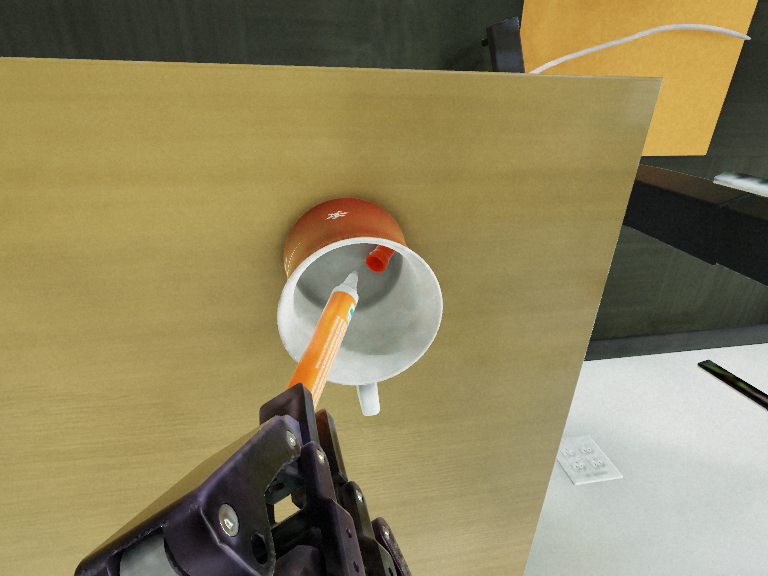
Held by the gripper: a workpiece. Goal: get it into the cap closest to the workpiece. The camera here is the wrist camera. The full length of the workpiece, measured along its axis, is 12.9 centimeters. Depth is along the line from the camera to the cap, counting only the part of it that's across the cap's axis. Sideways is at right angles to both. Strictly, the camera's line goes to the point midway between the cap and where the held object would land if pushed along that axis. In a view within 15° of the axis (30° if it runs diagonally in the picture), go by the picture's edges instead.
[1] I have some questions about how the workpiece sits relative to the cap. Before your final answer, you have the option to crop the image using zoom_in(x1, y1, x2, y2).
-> zoom_in(310, 220, 410, 320)
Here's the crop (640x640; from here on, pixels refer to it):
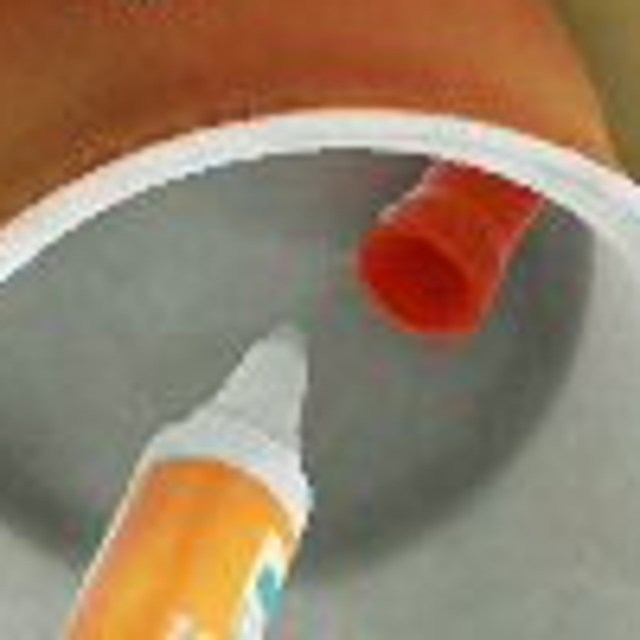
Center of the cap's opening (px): [418, 281]
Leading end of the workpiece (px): [291, 335]
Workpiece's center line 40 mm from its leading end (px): [180, 591]
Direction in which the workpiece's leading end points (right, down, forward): [0.20, -0.61, 0.76]
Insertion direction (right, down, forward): [0.43, -0.64, 0.64]
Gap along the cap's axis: 16.8 mm
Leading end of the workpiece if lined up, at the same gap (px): [346, 379]
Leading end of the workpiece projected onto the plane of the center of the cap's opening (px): [365, 239]
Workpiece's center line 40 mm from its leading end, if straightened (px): [87, 598]
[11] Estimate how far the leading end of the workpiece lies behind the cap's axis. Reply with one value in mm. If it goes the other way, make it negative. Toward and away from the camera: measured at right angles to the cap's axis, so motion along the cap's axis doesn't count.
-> -0.3
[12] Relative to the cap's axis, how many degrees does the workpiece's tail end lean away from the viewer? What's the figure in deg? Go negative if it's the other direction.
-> -12
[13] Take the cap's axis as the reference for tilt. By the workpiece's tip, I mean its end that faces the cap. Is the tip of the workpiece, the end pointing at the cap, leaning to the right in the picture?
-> No
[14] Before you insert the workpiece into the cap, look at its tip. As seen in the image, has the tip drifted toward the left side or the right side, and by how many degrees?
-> The left side, 9 degrees
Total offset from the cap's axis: 7.2 mm
